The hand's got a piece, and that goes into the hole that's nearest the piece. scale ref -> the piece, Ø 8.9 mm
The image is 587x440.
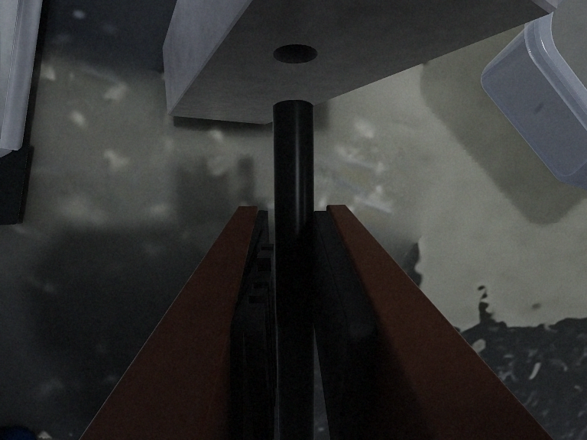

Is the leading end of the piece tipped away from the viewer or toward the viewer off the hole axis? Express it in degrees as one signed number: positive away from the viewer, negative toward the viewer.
+1.6

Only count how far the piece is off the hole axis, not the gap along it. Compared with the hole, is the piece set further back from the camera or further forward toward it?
Further forward
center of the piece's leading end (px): (293, 104)
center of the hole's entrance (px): (295, 54)
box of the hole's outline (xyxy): [272, 44, 317, 63]
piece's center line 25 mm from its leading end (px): (294, 219)
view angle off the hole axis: 68.3°
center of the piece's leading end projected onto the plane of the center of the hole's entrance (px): (292, 42)
